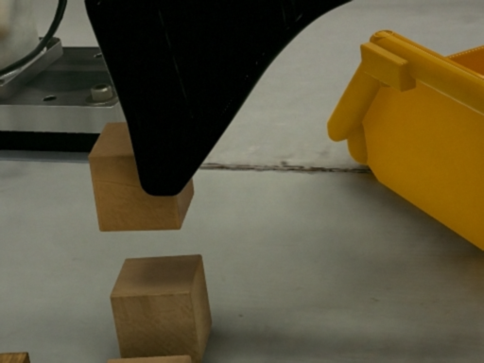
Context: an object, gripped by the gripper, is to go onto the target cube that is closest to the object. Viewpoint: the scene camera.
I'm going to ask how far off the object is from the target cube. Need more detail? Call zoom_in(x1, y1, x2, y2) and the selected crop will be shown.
zoom_in(90, 170, 240, 320)
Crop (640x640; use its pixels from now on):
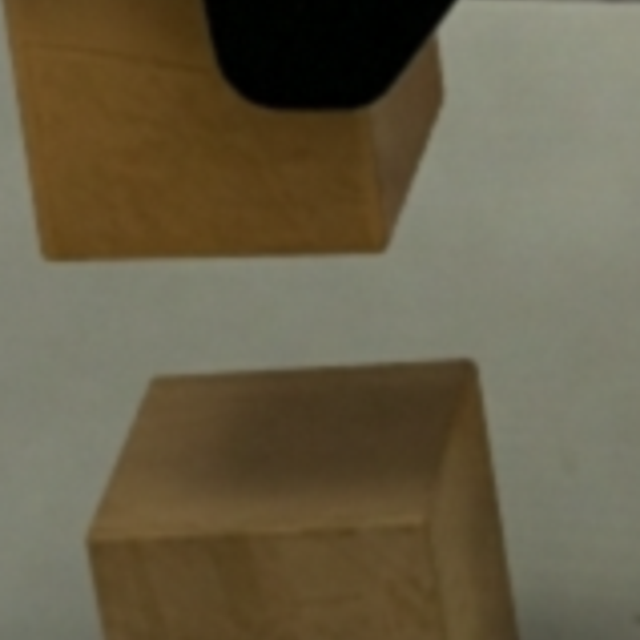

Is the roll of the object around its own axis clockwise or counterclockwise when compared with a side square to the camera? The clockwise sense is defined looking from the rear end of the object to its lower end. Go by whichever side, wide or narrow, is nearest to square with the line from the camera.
clockwise

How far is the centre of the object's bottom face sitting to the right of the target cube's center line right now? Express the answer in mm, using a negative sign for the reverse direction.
1

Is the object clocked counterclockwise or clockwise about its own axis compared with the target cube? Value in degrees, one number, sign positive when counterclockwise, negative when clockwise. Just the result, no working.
-1

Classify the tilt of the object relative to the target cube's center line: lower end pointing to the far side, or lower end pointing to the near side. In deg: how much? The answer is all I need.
1 degree to the far side

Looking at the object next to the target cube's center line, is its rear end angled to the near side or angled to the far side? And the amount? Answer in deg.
1 degree to the near side

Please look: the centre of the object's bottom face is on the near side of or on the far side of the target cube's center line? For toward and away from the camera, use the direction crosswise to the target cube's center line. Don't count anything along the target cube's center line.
far side

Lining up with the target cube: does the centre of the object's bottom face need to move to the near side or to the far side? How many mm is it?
3 mm to the near side
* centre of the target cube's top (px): [283, 442]
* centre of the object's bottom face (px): [247, 182]
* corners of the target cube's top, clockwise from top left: [147, 372], [480, 352], [427, 517], [79, 535]
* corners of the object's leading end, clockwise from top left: [114, 110], [447, 101], [388, 258], [39, 266]
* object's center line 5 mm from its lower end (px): [240, 129]
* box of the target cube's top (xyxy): [79, 352, 480, 535]
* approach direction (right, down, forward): [0.12, 0.91, 0.40]
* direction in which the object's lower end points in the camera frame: [0.10, 0.90, 0.42]
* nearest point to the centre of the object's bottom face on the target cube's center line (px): [243, 199]
